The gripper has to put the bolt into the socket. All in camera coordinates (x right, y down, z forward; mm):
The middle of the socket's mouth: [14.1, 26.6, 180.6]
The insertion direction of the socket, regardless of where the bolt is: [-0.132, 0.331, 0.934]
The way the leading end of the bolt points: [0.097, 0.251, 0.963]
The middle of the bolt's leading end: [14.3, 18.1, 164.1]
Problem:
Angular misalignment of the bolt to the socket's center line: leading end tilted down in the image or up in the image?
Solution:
up
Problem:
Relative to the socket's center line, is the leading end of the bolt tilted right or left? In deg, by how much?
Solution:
13.1° right
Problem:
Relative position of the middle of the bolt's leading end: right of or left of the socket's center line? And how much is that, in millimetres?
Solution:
2 mm left
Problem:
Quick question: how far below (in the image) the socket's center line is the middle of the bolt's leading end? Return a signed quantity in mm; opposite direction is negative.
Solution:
-2
